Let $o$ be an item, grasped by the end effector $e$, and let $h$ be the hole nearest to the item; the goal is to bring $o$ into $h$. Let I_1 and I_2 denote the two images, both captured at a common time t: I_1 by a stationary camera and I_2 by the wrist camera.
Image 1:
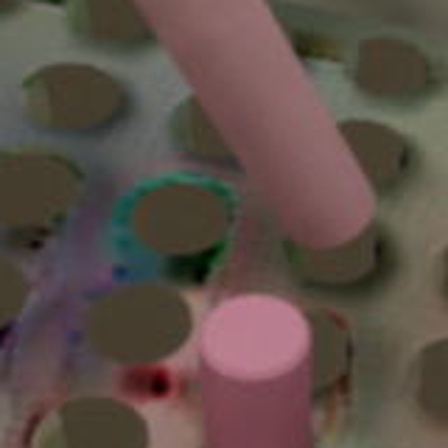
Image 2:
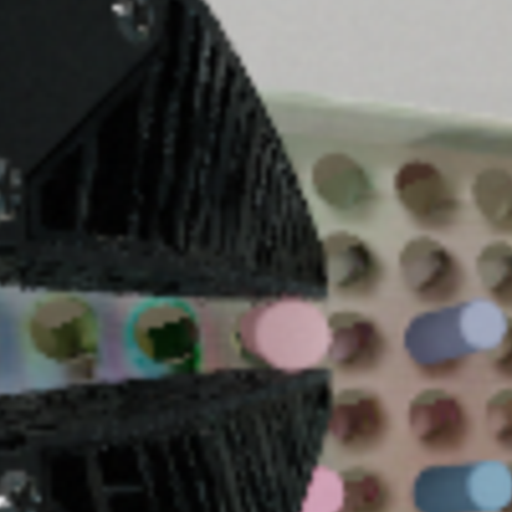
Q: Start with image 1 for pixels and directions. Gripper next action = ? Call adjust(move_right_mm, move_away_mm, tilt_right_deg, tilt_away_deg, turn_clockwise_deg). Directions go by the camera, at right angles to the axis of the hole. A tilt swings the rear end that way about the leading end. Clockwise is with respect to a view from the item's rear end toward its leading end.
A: adjust(0.3, -0.2, 21, 3, 0)
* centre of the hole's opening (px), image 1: (332, 246)
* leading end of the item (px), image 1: (329, 210)
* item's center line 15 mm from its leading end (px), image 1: (263, 103)
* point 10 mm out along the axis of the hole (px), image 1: (334, 172)
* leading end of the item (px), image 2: (271, 331)
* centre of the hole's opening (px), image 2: (261, 336)
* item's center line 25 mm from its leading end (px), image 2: (277, 332)
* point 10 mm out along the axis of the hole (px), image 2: (287, 328)
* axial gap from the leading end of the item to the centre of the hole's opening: 4.8 mm
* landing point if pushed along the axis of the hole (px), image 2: (258, 335)
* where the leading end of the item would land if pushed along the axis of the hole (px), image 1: (328, 244)
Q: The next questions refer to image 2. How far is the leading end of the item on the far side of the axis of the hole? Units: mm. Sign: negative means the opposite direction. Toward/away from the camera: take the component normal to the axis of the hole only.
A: -0.3
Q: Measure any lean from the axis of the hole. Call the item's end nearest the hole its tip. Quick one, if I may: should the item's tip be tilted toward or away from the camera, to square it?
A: Toward
